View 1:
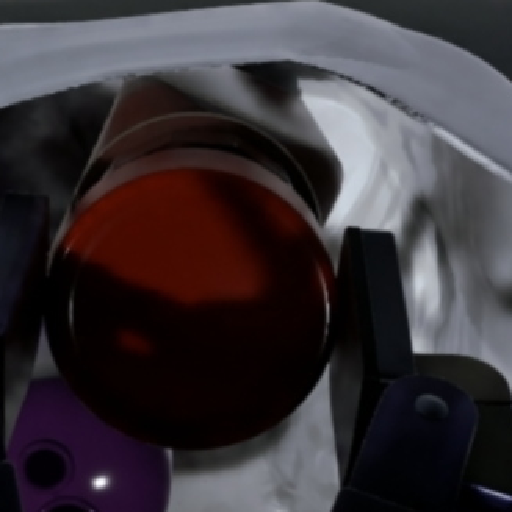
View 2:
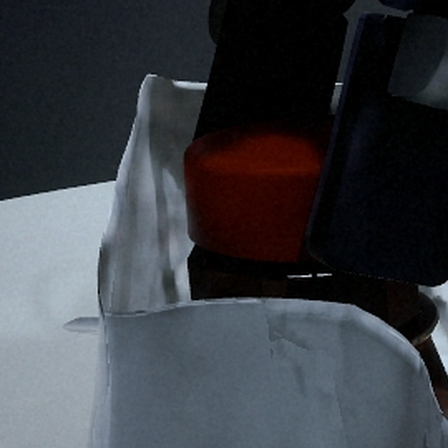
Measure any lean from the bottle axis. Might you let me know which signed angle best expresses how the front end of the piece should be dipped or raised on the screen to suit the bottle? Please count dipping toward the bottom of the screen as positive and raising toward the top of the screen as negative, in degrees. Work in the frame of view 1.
+2°

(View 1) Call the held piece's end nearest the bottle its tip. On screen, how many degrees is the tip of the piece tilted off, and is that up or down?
2°, up

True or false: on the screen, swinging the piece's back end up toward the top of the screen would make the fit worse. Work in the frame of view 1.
False

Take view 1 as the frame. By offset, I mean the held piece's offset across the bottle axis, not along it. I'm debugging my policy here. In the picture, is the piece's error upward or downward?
Downward

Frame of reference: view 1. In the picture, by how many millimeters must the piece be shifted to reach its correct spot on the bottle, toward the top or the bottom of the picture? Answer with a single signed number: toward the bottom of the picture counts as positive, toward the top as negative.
-3.7 mm
